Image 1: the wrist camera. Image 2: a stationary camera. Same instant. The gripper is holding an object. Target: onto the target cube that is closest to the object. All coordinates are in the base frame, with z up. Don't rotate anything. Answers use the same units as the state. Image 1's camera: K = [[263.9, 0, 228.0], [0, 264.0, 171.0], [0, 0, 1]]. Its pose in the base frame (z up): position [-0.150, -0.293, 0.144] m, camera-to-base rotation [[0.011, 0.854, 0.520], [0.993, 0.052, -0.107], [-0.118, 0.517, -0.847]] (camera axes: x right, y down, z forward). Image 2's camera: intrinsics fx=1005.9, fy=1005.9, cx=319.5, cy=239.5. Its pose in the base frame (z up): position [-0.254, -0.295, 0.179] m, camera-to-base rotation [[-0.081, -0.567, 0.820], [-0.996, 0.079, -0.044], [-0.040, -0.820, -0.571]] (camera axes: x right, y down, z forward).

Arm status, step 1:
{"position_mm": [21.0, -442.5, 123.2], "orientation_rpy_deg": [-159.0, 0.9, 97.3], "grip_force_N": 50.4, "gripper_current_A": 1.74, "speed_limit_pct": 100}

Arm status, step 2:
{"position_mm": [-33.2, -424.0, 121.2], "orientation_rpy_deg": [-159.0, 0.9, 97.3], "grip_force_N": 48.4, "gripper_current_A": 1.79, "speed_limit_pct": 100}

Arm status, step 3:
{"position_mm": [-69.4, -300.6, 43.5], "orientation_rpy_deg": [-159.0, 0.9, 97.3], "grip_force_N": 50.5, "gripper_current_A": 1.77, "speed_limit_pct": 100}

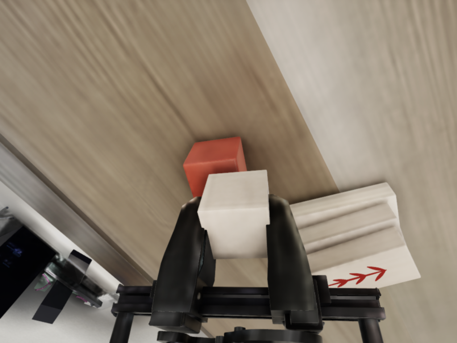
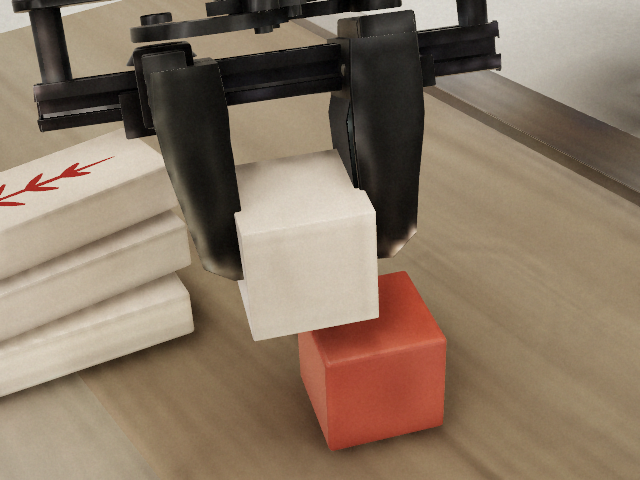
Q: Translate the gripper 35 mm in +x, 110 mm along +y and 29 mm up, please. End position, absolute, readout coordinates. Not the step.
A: [-34.4, -190.6, 72.5]
